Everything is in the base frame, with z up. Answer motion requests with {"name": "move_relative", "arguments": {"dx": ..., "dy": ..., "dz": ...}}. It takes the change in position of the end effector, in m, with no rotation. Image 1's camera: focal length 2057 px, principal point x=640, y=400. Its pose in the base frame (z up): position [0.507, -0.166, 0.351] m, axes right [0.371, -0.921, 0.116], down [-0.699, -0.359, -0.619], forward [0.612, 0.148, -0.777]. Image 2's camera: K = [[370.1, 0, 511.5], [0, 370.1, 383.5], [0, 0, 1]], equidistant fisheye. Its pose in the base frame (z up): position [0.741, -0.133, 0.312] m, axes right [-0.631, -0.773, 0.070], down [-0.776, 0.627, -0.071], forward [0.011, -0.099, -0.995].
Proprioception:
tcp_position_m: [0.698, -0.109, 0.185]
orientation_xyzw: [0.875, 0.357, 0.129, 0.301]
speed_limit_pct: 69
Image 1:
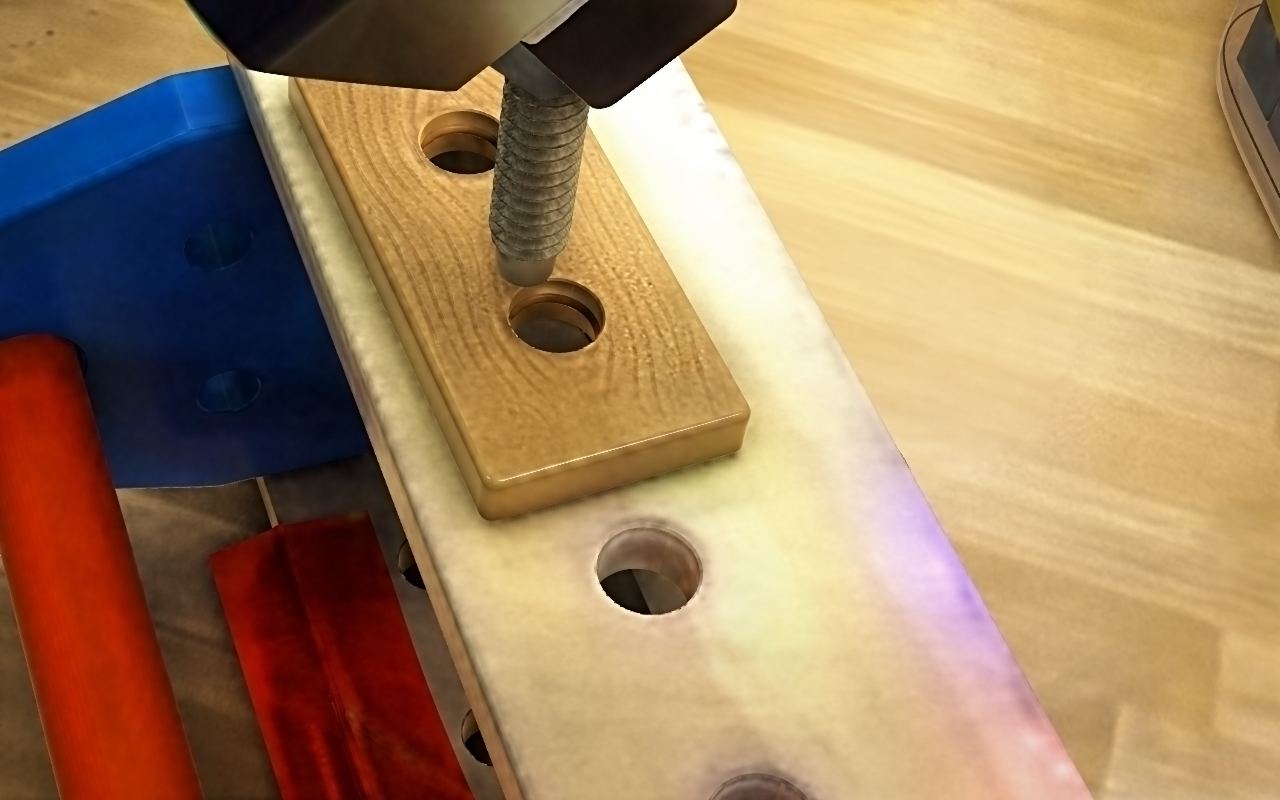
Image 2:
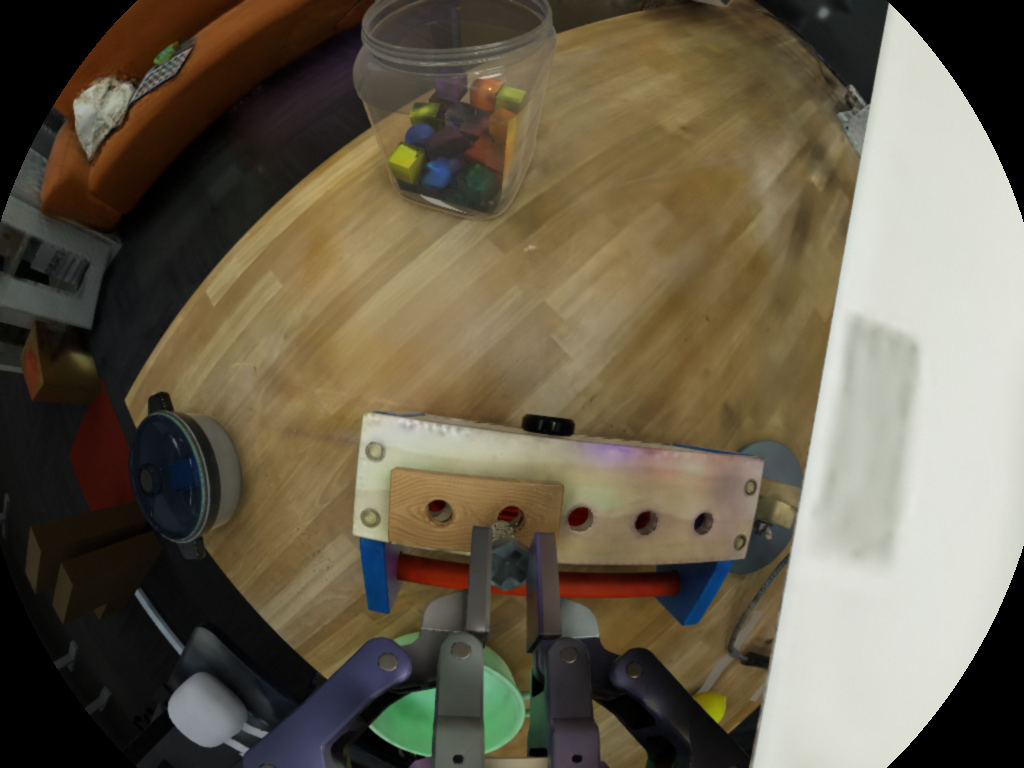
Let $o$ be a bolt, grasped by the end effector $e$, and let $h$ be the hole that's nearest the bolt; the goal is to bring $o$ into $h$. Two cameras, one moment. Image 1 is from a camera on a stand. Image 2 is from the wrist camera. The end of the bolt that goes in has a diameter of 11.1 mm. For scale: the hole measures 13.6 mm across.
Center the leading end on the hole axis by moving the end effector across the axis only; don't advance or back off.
{"name": "move_relative", "arguments": {"dx": -0.002, "dy": -0.006, "dz": 0.000}}
